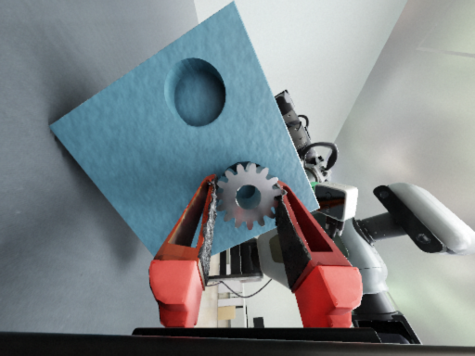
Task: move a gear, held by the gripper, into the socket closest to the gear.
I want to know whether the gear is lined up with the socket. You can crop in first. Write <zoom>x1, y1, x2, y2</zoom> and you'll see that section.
<zoom>200, 130, 300, 230</zoom>
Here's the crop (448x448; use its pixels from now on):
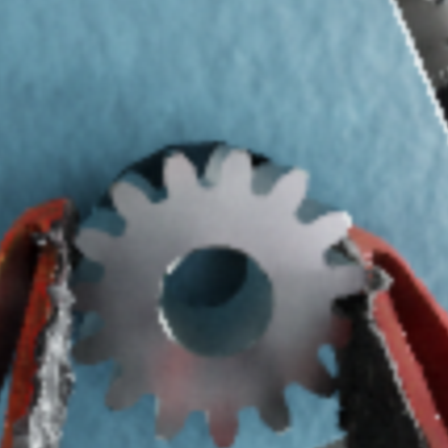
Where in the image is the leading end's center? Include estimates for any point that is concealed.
(204, 266)
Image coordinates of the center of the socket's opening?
(202, 258)
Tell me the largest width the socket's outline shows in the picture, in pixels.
237 px
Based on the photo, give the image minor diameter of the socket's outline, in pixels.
222 px
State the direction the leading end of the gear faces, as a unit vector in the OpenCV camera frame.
[-0.01, -0.11, 0.99]
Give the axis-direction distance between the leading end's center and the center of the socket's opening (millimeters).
3.6 mm
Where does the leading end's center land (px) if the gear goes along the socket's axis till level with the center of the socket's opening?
(203, 259)
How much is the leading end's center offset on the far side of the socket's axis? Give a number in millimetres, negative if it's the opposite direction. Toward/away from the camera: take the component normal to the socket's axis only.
0.2
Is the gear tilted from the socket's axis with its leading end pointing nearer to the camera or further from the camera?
Further
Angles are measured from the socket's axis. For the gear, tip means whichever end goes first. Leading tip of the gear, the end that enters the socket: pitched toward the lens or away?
Away
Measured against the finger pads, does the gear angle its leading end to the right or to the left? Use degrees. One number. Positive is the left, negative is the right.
-0.6
